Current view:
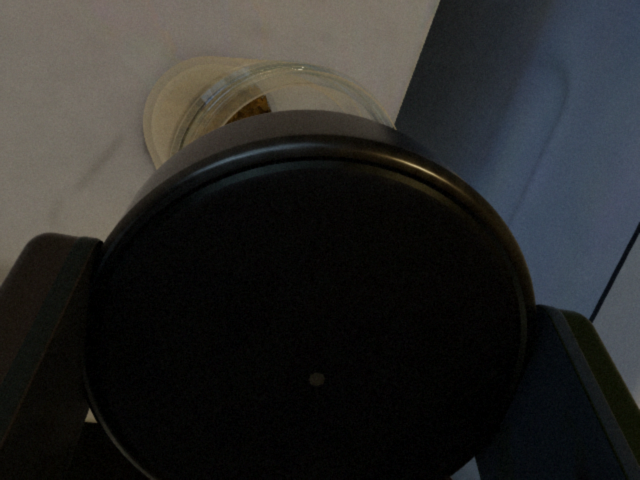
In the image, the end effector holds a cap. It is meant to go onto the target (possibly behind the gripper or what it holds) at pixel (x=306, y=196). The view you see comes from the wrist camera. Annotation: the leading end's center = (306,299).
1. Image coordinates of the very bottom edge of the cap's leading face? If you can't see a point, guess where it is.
(307,444)
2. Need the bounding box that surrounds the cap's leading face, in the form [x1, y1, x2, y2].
[109, 108, 490, 443]
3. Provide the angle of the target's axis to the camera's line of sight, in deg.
26°
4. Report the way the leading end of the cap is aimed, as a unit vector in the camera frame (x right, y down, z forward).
[-0.10, -0.40, 0.91]
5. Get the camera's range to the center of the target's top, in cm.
10.0 cm
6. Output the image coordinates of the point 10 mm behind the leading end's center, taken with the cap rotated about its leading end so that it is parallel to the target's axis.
(336,337)
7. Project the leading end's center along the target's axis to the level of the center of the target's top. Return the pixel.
(247,226)
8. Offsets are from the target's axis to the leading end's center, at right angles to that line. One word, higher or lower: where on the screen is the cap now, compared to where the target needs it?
lower
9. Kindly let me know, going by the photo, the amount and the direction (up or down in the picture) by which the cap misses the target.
Down, 4.3 mm
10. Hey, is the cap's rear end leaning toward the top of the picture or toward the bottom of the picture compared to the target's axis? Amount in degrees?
down, 3°
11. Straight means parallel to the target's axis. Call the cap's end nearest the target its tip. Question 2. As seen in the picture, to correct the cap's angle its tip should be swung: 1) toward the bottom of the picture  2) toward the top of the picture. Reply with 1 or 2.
1
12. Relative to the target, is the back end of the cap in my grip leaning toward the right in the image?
No
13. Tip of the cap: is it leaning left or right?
Right.
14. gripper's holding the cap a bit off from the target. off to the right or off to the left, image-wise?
to the left
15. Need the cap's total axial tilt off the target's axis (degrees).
16°
